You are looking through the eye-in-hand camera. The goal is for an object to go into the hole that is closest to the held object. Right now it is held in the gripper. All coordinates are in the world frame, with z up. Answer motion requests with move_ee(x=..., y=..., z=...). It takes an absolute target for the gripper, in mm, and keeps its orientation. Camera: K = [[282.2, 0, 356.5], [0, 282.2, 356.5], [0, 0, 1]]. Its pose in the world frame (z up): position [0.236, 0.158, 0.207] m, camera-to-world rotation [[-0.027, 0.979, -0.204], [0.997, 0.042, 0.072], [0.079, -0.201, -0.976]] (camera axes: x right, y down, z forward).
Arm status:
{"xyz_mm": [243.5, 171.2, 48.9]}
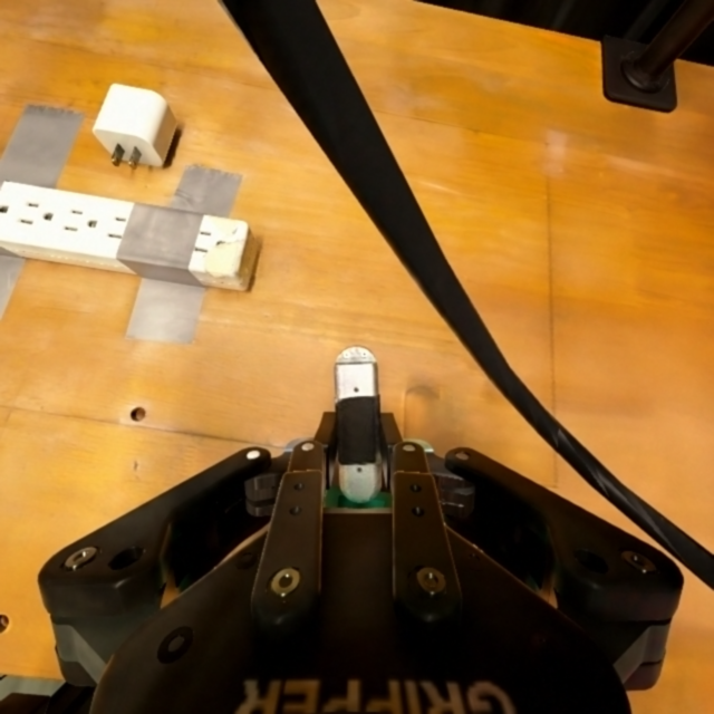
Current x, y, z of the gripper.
[243.5, 171.2, 48.9]
